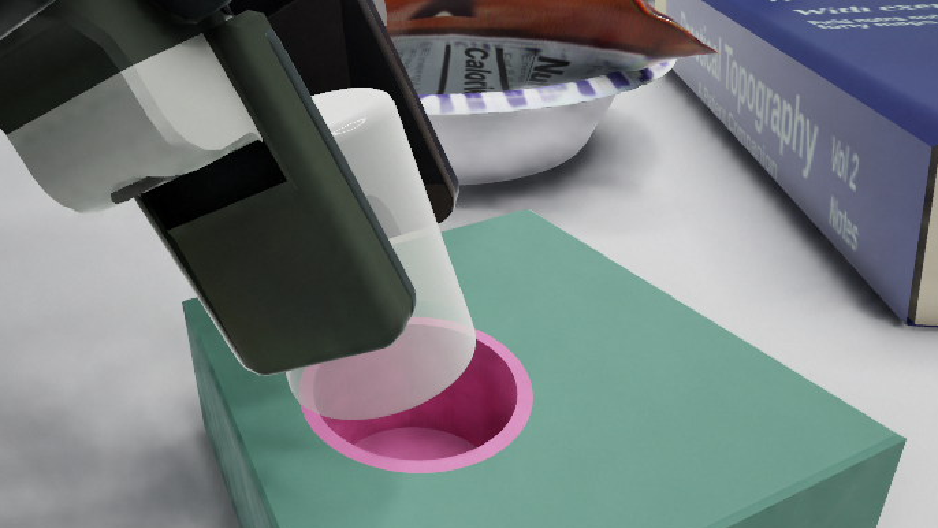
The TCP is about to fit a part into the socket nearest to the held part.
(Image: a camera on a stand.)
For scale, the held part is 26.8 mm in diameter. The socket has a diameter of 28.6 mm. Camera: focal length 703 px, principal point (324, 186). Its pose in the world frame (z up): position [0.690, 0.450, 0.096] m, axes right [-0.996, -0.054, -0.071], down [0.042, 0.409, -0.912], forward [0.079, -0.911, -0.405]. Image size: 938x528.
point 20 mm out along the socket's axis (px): (410, 261)
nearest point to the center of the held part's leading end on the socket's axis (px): (412, 352)
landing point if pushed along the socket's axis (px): (382, 384)
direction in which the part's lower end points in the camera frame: [0.29, 0.90, 0.33]
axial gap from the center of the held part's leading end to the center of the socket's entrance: 5.3 mm
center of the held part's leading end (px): (380, 353)

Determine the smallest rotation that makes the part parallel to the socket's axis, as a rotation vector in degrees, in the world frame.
[-3, -13, 0]

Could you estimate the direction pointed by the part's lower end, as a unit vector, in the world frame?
[-0.22, 0.05, -0.97]

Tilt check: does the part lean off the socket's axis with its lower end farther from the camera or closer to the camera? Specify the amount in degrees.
closer, 3 deg

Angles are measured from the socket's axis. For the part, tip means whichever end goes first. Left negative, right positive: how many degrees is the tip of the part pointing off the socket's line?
13°

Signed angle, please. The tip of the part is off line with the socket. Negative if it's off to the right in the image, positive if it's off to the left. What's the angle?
-13°
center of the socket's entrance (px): (413, 383)
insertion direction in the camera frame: [0.07, 0.91, 0.40]
